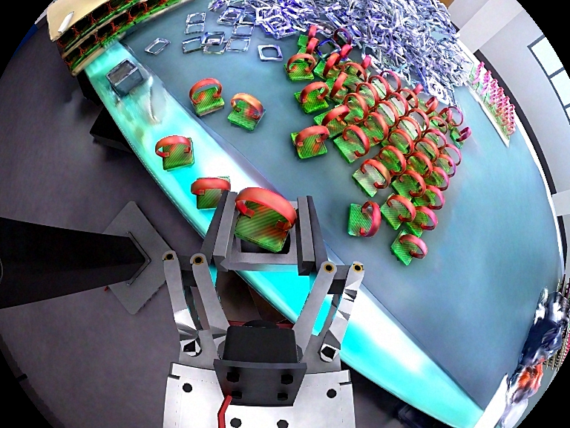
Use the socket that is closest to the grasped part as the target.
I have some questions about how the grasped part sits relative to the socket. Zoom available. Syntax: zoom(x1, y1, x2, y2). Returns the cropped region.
zoom(200, 190, 300, 290)
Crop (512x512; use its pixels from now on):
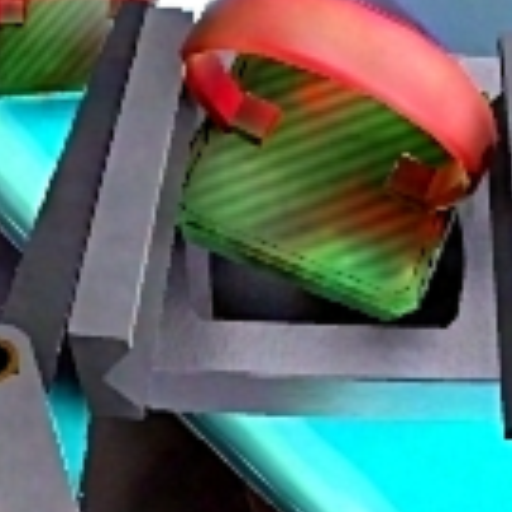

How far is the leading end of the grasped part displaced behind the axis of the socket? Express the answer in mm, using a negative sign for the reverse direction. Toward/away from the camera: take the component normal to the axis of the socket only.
+3.1

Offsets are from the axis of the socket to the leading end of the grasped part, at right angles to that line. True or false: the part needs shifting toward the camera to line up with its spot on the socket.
True

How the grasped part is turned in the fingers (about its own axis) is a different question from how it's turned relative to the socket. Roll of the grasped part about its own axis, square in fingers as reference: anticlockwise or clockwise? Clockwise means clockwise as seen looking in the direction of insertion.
clockwise

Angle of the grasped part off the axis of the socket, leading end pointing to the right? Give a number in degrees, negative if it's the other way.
-4

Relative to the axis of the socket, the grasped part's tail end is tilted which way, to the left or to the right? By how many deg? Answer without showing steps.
right, 4 degrees

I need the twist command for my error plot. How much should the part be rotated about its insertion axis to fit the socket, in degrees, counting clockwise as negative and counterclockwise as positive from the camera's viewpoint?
20°

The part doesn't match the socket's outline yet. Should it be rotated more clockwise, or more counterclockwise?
It should be rotated more counterclockwise.

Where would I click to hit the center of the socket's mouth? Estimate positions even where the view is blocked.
(328, 204)

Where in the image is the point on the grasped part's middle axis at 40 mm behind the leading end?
(336, 62)

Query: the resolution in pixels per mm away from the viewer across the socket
5.4

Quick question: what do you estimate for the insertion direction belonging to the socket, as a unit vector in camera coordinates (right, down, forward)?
[-0.04, 0.42, 0.91]

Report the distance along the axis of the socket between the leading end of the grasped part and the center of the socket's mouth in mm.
5.6 mm

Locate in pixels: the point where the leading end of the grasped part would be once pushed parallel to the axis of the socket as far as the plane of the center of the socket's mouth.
(332, 187)

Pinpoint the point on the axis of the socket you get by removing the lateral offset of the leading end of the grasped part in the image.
(326, 193)

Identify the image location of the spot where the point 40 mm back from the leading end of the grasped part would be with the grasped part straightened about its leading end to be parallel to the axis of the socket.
(316, 68)
